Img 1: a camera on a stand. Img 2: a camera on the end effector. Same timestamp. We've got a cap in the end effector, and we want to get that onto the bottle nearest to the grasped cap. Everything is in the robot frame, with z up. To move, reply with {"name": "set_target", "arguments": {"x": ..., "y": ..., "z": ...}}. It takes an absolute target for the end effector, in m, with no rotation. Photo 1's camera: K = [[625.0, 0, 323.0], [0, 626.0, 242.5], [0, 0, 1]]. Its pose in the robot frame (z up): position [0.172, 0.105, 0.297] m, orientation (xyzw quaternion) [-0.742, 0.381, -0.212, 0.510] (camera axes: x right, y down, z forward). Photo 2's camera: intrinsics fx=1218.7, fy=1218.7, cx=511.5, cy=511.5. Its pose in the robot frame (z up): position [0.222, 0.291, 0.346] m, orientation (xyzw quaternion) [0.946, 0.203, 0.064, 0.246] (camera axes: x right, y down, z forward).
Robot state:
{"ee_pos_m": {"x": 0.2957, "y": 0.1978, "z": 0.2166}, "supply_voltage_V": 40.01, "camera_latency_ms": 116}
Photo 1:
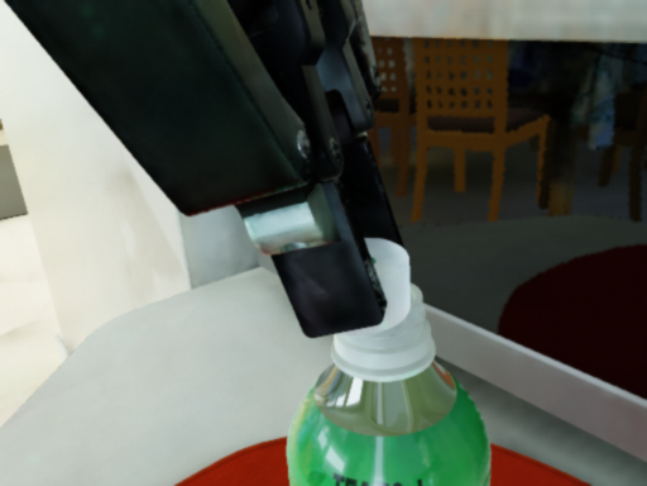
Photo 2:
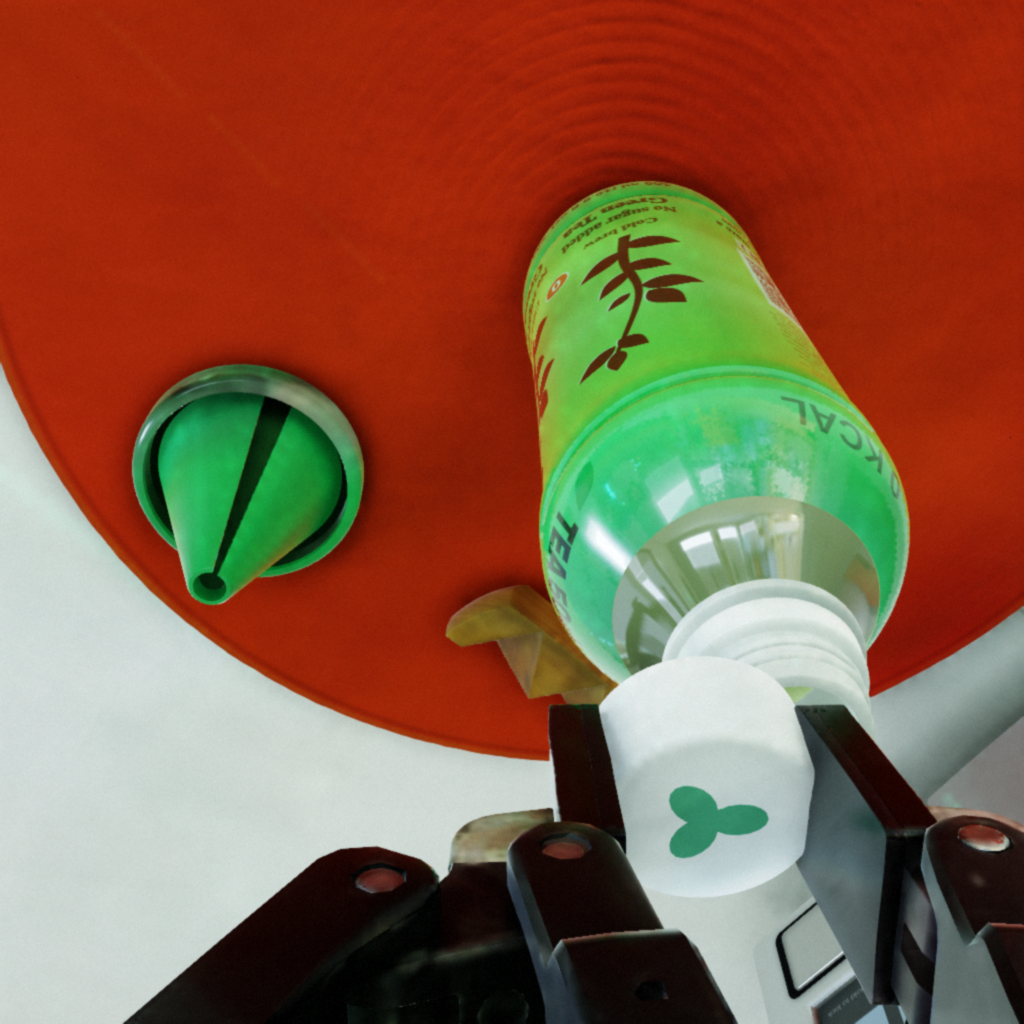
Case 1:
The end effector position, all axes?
{"x": 0.2957, "y": 0.1978, "z": 0.2166}

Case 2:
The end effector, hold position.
{"name": "set_target", "arguments": {"x": 0.2957, "y": 0.1978, "z": 0.2166}}
